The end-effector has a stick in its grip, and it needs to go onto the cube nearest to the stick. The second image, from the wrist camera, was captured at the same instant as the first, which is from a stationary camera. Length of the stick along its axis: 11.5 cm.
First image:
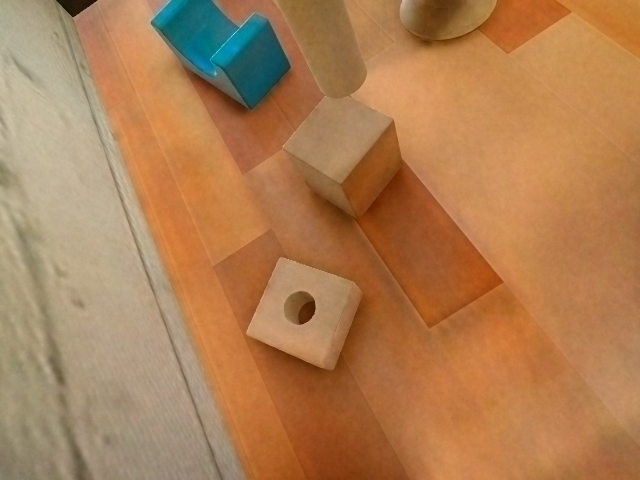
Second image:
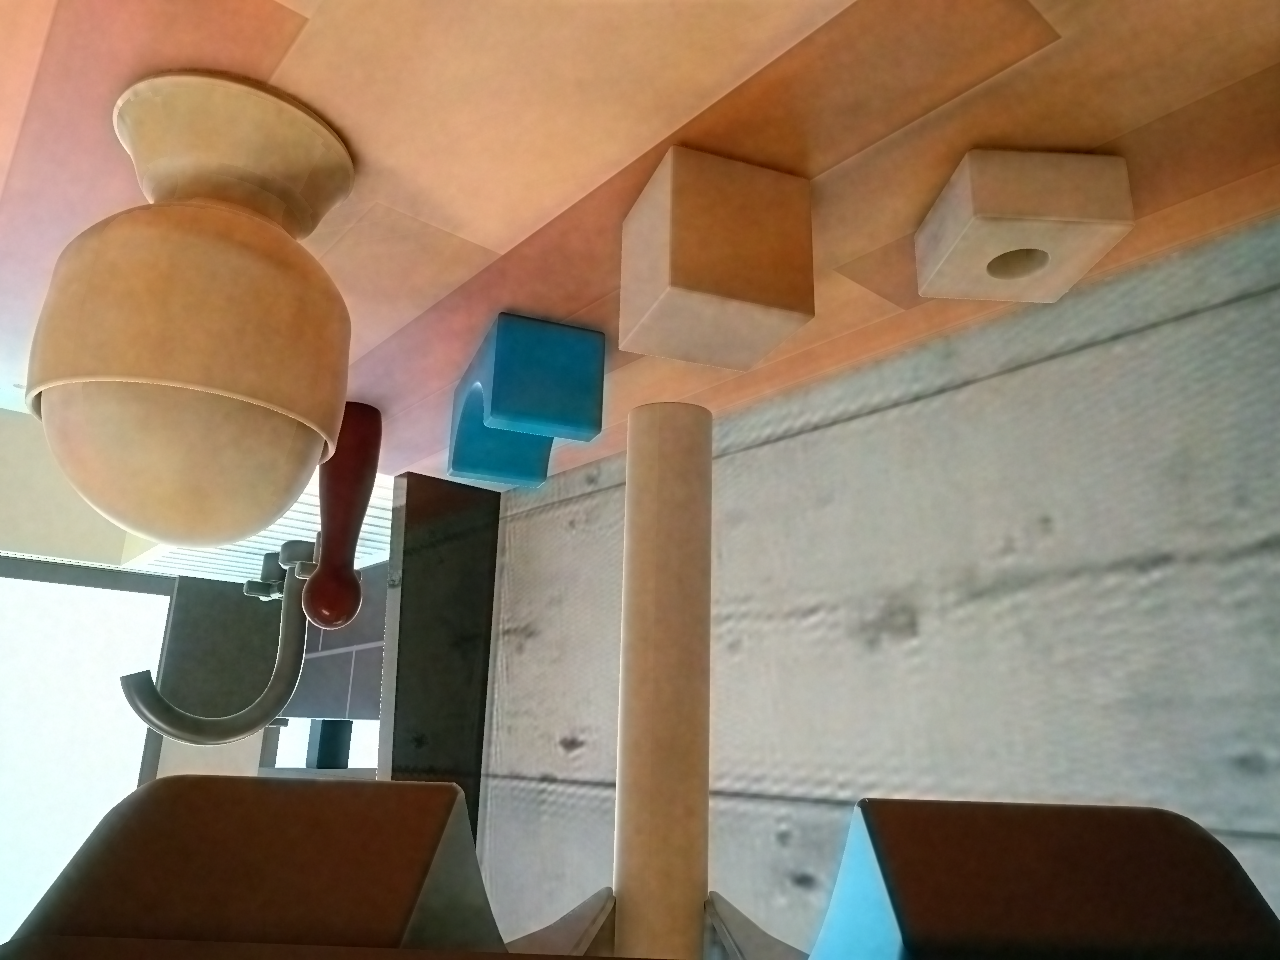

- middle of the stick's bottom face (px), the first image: [343, 78]
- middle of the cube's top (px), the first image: [335, 133]
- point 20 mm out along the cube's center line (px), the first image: [319, 94]
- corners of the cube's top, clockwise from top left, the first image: [331, 86], [395, 118], [340, 185], [280, 147]
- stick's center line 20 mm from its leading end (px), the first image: [319, 25]
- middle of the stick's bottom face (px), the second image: [670, 413]
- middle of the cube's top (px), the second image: [712, 334]
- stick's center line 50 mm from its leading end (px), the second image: [667, 695]
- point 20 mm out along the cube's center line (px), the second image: [712, 432]
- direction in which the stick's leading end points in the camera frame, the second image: [0.02, -0.98, 0.21]
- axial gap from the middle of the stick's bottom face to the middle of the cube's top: 18.2 mm
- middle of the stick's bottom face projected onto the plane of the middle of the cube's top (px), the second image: [671, 323]
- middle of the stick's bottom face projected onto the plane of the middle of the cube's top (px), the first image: [355, 115]

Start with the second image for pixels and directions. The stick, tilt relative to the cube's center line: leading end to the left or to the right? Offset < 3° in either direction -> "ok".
ok

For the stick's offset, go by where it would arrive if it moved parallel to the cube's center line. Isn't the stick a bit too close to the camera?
Yes

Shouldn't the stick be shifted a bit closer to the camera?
No

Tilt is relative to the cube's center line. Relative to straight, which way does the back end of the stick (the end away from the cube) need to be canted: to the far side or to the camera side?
Camera side

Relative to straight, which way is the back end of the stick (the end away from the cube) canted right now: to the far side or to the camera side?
Far side

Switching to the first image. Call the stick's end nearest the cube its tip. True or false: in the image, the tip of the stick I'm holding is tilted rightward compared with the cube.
True

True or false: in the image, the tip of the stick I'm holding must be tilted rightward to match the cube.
False
